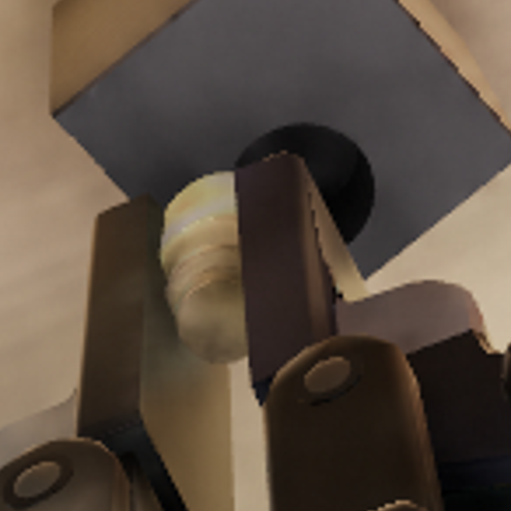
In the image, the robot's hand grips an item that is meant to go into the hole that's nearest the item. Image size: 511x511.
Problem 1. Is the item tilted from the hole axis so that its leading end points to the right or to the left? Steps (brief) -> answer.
Leading end at [229, 231]
20 mm back along its center line: [222, 319]
If it were straight, that would be at [246, 322]
The difference has a component of 22.3 px to the left
At about 10.94 px/mm, that's 22.3 / 10.94 = 2.0 mm
Its tail end leans asin(2.0 / 20) = 6° that way, so its leading end points to the right
=> right

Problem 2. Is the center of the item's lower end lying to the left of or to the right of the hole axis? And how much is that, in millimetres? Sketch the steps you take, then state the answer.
Leading end at [229, 231], hole at [300, 194]
Gap along the axis ≈ 9.9 mm
Pushed straight in, it lands at [221, 191]
Its miss has a component of 76.5 px to the left
Scale that way ≈ 9.41 px/mm
Offset = 76.5 / 9.41 = 8.1 mm
=> left, 8.1 mm

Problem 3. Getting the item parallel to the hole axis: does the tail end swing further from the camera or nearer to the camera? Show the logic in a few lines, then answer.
Leading end at [229, 231]
20 mm back along its center line: [222, 319]
If it were straight, that would be at [246, 322]
The difference has a component of 7.9 px nearer to the camera
At about 9.87 px/mm, that's 7.9 / 9.87 = 0.8 mm
Its tail end leans asin(0.8 / 20) = 2° that way, so its leading end points further from the camera
=> further

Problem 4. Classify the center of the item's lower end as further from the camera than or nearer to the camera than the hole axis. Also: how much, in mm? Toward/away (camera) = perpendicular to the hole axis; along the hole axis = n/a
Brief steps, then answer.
Leading end at [229, 231], hole at [300, 194]
Gap along the axis ≈ 9.9 mm
Pushed straight in, it lands at [221, 191]
Its miss has a component of 21.4 px nearer to the camera
Scale that way ≈ 8.66 px/mm
Offset = 21.4 / 8.66 = 2.5 mm
=> nearer, 2.5 mm
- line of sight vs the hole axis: 24 degrees
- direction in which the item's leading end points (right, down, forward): [-0.03, -0.22, 0.97]
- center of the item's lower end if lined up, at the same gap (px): [311, 233]
